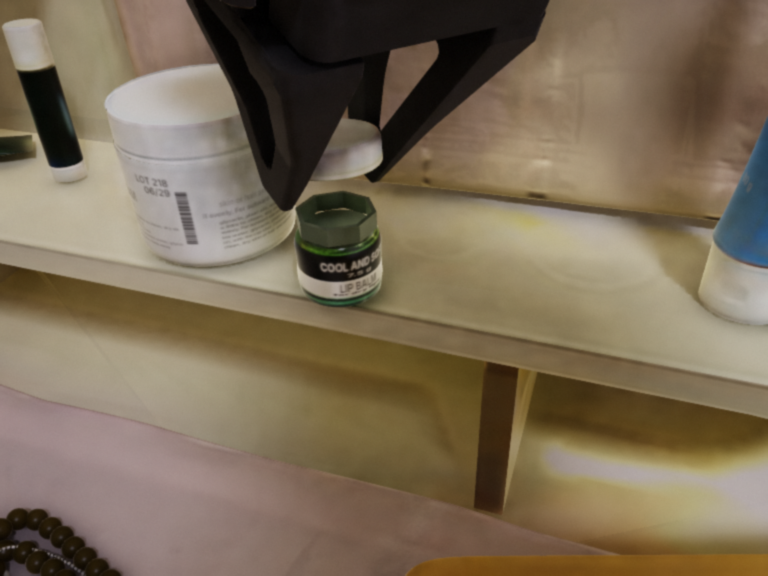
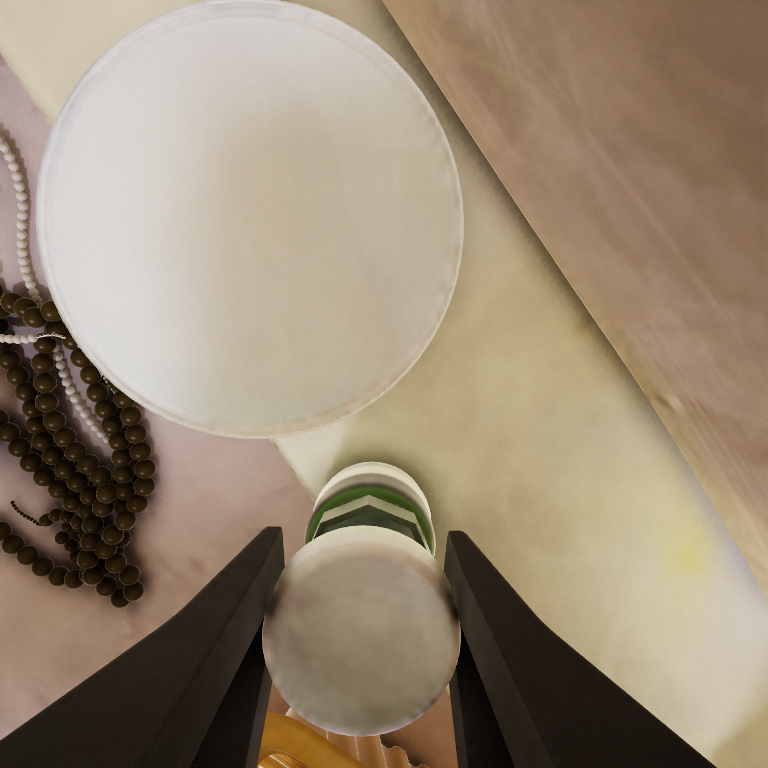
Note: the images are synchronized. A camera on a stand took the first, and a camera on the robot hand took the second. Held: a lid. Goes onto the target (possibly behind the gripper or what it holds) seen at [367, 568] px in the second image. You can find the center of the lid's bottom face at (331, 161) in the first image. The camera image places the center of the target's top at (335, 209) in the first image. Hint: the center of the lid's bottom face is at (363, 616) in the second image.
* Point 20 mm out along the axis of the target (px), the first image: (331, 153)
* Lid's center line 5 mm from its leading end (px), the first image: (330, 146)
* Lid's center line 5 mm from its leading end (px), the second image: (362, 630)
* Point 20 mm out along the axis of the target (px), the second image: (363, 622)
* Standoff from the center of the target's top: 17.5 mm
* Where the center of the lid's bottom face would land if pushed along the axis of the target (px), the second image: (366, 570)
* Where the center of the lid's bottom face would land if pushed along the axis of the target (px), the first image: (335, 210)
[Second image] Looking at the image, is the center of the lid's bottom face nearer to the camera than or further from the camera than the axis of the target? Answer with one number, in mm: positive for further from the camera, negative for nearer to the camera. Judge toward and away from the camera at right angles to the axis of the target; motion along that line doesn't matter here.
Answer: 0.4
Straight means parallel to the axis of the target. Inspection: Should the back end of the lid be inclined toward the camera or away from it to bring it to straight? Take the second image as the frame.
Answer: The back end should be inclined 4° away from the camera.
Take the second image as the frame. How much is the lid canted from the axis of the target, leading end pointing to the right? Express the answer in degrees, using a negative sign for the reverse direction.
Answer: -1
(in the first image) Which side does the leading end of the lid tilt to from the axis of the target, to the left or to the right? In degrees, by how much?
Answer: Right, 1°
